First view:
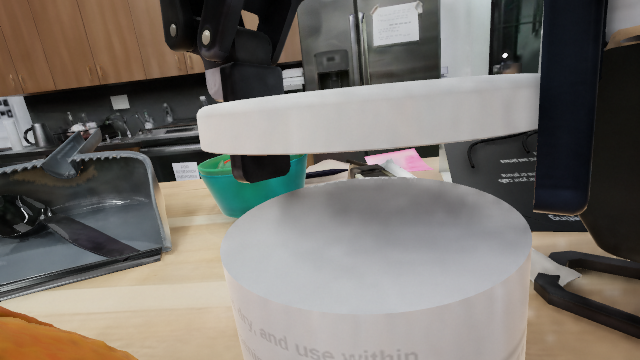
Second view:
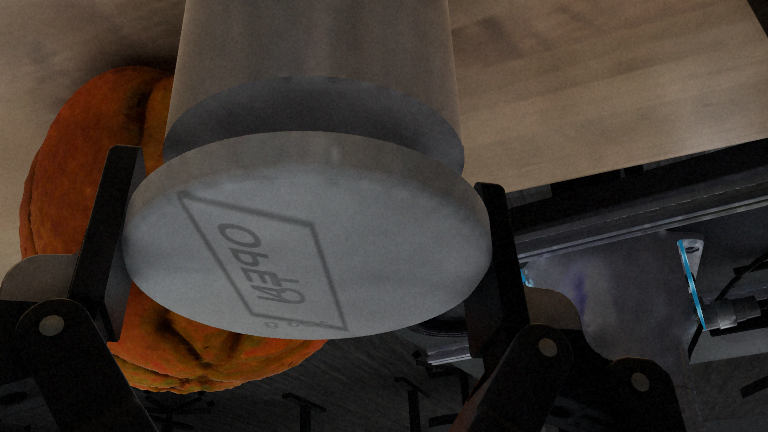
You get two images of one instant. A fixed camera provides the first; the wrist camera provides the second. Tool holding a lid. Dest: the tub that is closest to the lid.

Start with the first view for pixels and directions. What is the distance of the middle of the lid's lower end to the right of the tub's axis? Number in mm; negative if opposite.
+1.7
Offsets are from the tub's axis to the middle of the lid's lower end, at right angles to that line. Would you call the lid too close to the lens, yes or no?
No
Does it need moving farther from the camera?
No.
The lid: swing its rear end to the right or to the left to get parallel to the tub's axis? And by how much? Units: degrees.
Left, 1 deg
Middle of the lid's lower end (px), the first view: [362, 130]
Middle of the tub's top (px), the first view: [363, 216]
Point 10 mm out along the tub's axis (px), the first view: [360, 180]
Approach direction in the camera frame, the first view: [0.12, 0.95, 0.27]
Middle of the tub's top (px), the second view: [317, 172]
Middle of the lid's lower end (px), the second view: [312, 241]
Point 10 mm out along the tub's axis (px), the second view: [316, 207]
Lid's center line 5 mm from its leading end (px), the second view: [312, 261]
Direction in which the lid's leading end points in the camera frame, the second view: [-0.04, -0.85, 0.52]
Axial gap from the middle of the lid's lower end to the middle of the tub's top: 21.7 mm
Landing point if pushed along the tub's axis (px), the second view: [314, 160]
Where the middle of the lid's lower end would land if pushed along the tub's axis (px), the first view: [369, 208]
